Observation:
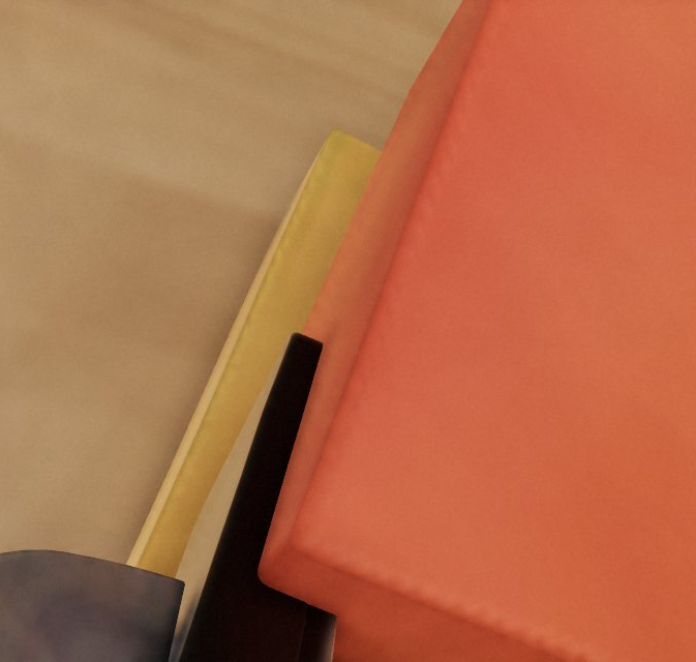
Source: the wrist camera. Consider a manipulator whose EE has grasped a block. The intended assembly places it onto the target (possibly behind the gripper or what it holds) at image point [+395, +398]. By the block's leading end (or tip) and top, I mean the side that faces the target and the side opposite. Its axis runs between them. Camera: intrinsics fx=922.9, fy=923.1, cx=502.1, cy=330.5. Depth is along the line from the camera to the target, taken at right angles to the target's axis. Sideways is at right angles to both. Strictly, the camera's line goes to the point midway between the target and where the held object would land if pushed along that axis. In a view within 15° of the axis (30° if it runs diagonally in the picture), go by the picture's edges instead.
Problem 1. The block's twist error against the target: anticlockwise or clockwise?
The twist error is clockwise.
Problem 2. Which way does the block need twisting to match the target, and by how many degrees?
Counterclockwise, 2°
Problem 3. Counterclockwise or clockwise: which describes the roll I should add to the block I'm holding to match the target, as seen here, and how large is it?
Counterclockwise, 2°.
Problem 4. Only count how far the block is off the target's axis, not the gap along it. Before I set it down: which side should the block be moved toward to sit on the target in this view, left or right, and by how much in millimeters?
Left, 5.0 millimeters
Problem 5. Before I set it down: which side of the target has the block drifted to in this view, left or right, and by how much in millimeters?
Right, 5.0 millimeters
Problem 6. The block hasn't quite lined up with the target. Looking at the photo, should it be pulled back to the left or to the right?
It should be pulled back to the left.
